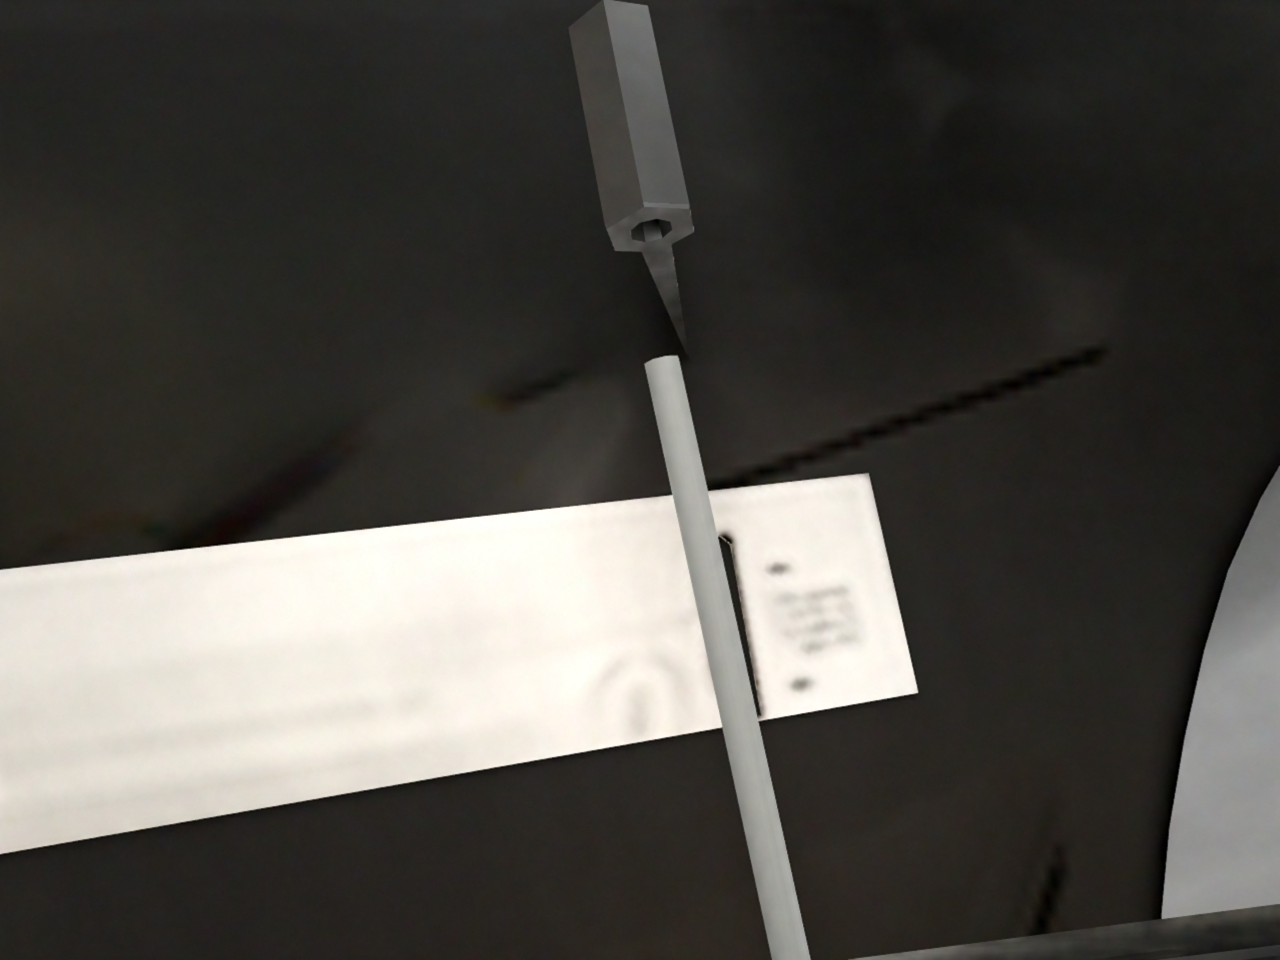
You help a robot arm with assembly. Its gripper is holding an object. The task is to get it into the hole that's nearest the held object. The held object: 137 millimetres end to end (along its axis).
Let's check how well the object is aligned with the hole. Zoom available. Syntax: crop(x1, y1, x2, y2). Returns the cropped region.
crop(330, 100, 860, 630)
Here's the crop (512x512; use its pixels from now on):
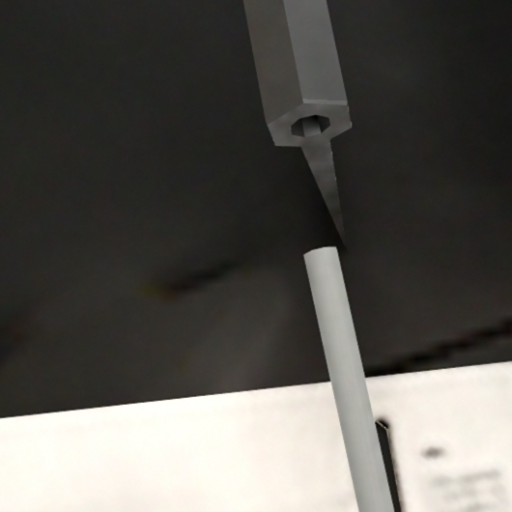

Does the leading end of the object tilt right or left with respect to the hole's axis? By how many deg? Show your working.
Leading end at (320, 252)
20 mm back along its center line: (353, 402)
If it were straight, that would be at (349, 402)
The difference has a component of 3.3 px right
At about 7.93 px/mm, that's 3.3 / 7.93 = 0.4 mm
Its tail end leans asin(0.4 / 20) = 1° that way, so its leading end points left
=> left, 1°

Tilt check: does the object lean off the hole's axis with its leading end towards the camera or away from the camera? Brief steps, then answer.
If it were straight, the object would be seen about 71° from end-on
It's seen about 76° from end-on
Its tail end leans 76 - 71 = 5° away from the camera, so its leading end points towards the camera
=> towards

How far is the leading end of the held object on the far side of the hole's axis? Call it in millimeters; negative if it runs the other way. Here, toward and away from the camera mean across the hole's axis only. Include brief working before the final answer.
Leading end at (320, 252), hole at (310, 126)
Gap along the axis ≈ 22.8 mm
Pushed straight in, it lands at (290, 95)
Its miss has a component of 34.1 px towards the camera
Scale that way ≈ 3.61 px/mm
Offset = 34.1 / 3.61 = 9.4 mm
=> -9.4

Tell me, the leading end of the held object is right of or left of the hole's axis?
left
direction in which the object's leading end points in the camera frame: [-0.20, -0.97, 0.11]
